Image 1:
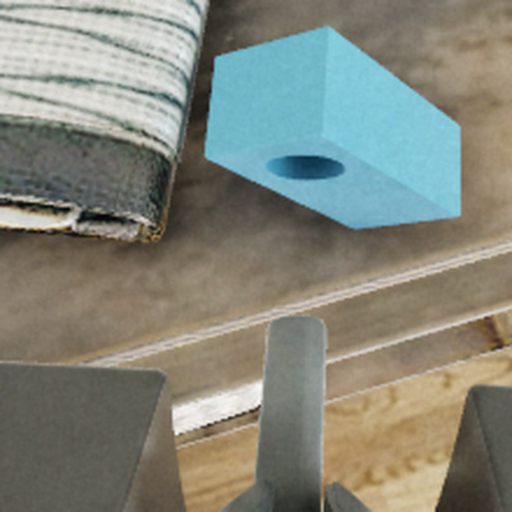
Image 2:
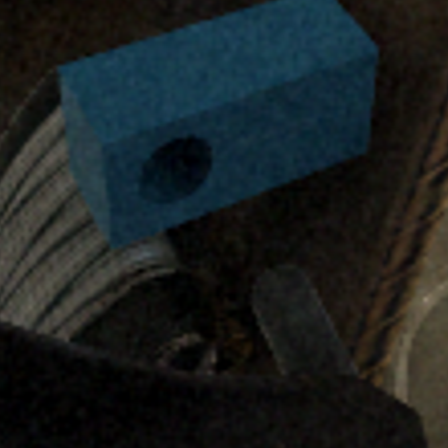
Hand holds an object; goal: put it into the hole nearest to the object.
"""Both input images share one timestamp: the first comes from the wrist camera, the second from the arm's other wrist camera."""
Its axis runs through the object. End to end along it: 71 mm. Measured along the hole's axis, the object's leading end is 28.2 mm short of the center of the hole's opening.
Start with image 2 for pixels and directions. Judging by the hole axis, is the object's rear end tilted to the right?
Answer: no

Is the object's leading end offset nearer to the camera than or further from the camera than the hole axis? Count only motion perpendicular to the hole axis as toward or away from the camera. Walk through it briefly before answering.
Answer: Image 2: leading end at (276, 284), hole at (176, 171)
Image 1: leading end at (297, 320), hole at (305, 168)
Let g be the gap along the axis, d the offset away from image 2's camera, and s the offset to the right in image 2
s ≈ 4.0 mm
In image 2 it looks 25.1 mm out along the axis: 0.77 g + 0.64 d - 0.01 s = 25.1
In image 1 it looks 0.4 mm across the axis (right is positive): -0.55 d + 0.83 s = 0.4
Solving: g = 28.2 mm, d = 5.3 mm
Answer: further

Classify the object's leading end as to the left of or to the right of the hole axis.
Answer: right

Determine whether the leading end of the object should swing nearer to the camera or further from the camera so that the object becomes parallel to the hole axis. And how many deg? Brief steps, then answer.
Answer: Leading end at (276, 284)
10 mm back along its center line: (297, 327)
If it were straight, that would be at (305, 329)
The difference has a component of 4.5 px nearer to the camera
At about 3.17 px/mm, that's 4.5 / 3.17 = 1.4 mm
Its rear end leans asin(1.4 / 10) = 8° that way, so its leading end points further from the camera
Answer: 8 deg nearer
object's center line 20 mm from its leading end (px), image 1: (291, 429)
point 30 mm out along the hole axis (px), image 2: (251, 291)
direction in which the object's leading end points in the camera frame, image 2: [-0.39, -0.50, 0.78]
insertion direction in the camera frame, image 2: [-0.50, -0.55, 0.67]
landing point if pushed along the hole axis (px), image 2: (205, 174)
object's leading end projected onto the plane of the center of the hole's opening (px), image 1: (306, 179)

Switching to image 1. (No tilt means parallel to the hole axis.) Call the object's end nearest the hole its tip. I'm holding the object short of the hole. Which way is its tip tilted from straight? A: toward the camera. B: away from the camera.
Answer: B

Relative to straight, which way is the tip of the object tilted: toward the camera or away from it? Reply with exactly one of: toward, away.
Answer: away
